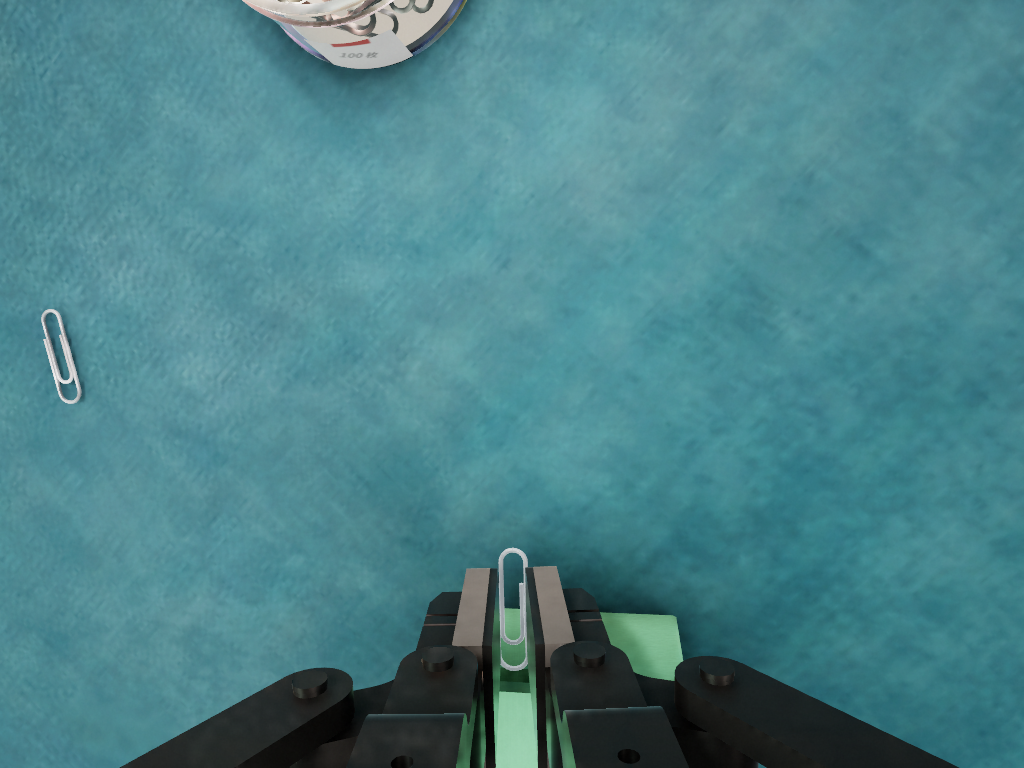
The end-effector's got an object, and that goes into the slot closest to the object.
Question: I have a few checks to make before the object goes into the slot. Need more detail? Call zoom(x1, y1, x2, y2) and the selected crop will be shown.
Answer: zoom(420, 520, 590, 690)
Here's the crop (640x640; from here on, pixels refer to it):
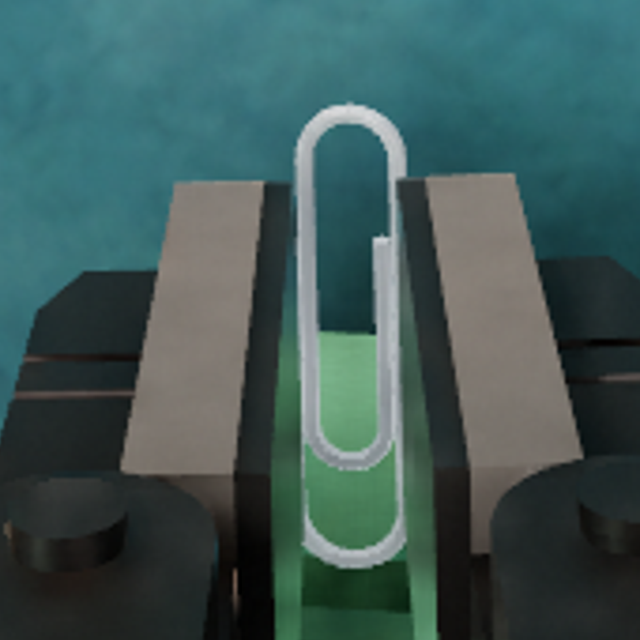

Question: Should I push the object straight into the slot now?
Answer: Not yet. Twist the object 2 degrees clockwise, as seen from its back end. Then slide it straight in.

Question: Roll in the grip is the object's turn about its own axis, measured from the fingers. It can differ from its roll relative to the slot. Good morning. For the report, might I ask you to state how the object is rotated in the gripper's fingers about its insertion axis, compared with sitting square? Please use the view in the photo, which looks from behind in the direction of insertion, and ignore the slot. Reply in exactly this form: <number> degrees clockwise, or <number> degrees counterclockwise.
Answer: 8 degrees clockwise

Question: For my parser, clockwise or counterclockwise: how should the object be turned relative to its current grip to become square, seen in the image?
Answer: counterclockwise

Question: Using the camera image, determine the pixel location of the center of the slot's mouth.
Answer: (356, 583)

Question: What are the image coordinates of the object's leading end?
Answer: (353, 567)

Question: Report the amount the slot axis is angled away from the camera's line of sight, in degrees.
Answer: 62

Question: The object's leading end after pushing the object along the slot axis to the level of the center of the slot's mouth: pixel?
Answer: (353, 581)
